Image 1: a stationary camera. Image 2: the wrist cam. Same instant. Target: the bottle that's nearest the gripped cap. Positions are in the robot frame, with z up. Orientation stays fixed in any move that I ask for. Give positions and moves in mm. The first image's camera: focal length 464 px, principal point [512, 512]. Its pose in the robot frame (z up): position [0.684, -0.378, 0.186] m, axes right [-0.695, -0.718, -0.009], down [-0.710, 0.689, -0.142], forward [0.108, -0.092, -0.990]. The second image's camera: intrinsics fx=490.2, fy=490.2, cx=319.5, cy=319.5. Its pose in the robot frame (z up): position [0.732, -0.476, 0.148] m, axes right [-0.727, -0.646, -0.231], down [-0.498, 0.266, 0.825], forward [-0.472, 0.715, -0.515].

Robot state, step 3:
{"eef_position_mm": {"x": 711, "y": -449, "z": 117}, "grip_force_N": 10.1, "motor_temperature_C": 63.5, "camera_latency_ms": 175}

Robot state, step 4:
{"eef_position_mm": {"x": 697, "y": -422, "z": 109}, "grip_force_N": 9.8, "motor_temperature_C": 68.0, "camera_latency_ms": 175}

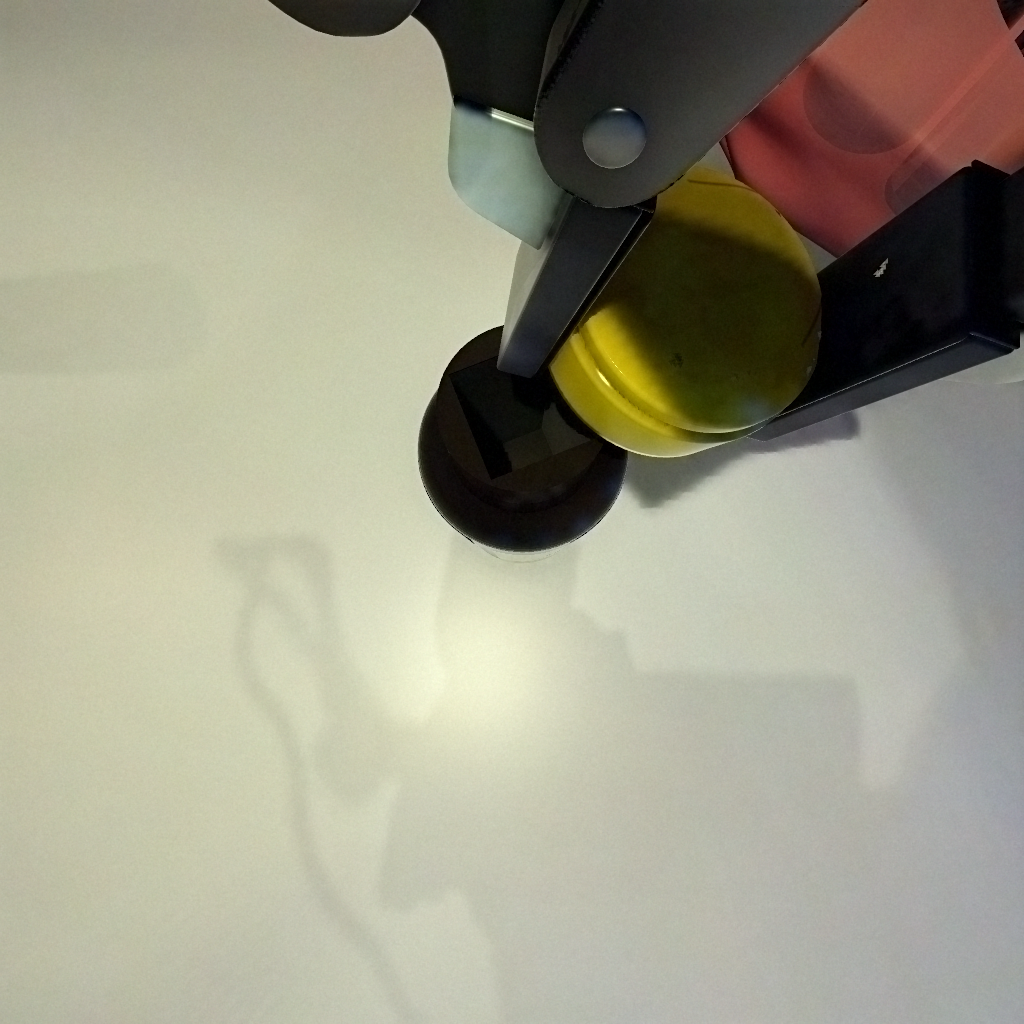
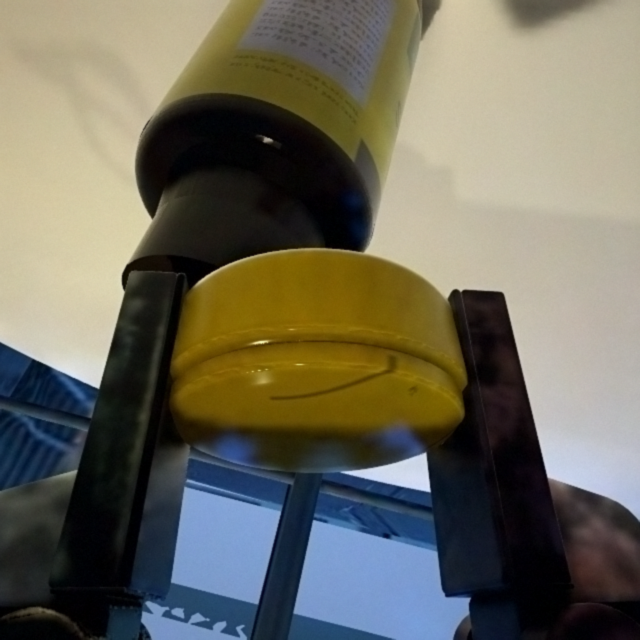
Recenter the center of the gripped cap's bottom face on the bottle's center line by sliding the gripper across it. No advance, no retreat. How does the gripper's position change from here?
{"x": 9, "y": 22, "z": 0}

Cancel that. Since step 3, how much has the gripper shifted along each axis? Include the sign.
{"x": -14, "y": 27, "z": -8}

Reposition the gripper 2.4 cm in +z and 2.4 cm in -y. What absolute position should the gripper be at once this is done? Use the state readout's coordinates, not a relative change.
{"x": 697, "y": -446, "z": 133}
